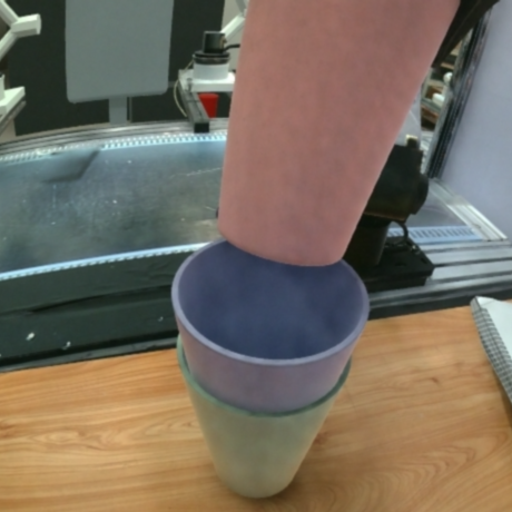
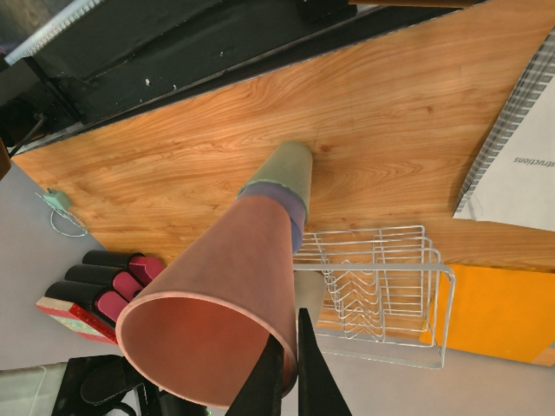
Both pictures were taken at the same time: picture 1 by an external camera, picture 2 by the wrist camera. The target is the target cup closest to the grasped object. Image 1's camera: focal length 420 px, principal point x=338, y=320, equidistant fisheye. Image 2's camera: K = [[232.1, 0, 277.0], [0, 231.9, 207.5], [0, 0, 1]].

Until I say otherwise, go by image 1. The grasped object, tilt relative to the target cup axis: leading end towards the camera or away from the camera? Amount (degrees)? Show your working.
If it were straight, the grasped object would be seen about 57° from end-on
It's seen about 72° from end-on
Its back end leans 72 - 57 = 15° away from the camera, so its leading end points towards the camera
=> towards, 15°

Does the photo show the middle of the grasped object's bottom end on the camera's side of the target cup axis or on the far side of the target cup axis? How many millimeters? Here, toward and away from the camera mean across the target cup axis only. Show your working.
Image 1: leading end at x=280, y=240, target cup at x=271, y=287
Image 2: leading end at x=259, y=223, target cup at x=261, y=233
Let g be the gap along the axis, d the offset away from image 1's camera, and s the offset to the right in image 1
s ≈ 1.2 mm
In image 1 it looks 22.7 mm out along the axis: 0.77 g + 0.64 d = 22.7
In image 2 it looks -8.7 mm out along the axis: 0.77 g - 0.61 d - 0.18 s = -8.7
Solving: g = 8.7 mm, d = 24.9 mm
=> far side, 24.9 mm

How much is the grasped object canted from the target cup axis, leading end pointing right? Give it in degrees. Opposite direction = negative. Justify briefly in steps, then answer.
Leading end at x=280, y=240
50 mm back along its center line: x=308, y=137
If it were straight, that would be at x=294, y=140
The difference has a component of 13.9 px right
At about 2.35 px/mm, that's 13.9 / 2.35 = 5.9 mm
Its back end leans asin(5.9 / 50) = 7° that way, so its leading end points left
=> -7
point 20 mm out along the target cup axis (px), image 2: x=255, y=248
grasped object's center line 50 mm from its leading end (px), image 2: x=246, y=255
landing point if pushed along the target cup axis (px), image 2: x=261, y=217
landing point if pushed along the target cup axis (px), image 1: x=278, y=255
